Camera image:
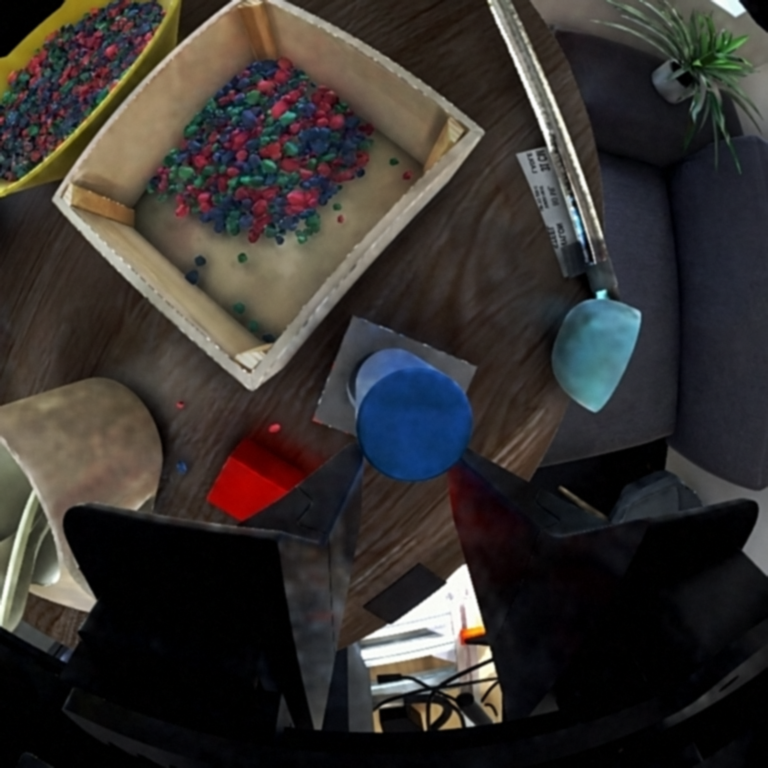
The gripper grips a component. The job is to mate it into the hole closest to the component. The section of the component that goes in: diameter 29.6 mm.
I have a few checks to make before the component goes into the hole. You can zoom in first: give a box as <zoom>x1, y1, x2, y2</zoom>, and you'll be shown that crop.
<zoom>290, 290, 450, 450</zoom>
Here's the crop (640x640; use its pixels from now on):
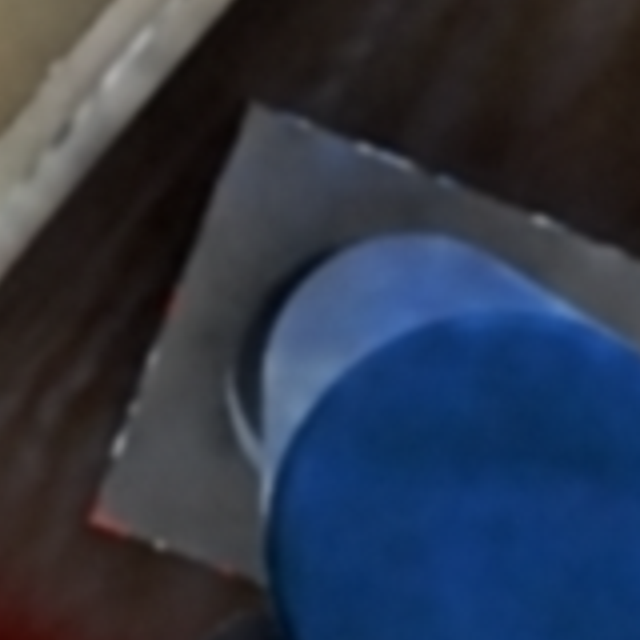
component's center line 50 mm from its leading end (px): (484, 507)
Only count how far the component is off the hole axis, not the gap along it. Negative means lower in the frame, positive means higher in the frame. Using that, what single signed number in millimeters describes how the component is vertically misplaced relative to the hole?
+2 mm
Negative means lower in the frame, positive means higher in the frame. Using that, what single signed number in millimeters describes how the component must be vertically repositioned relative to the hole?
-2 mm
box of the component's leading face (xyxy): [263, 234, 557, 524]
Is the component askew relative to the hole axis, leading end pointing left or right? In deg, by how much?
0°
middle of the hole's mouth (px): (374, 385)
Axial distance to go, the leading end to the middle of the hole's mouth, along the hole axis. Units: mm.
Unclear from nearly end-on: about 0 to 17 mm. A side view would settle it.
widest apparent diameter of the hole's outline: 291 px
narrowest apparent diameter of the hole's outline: 284 px
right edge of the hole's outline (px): (518, 383)
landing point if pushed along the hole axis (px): (403, 367)
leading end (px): (411, 381)
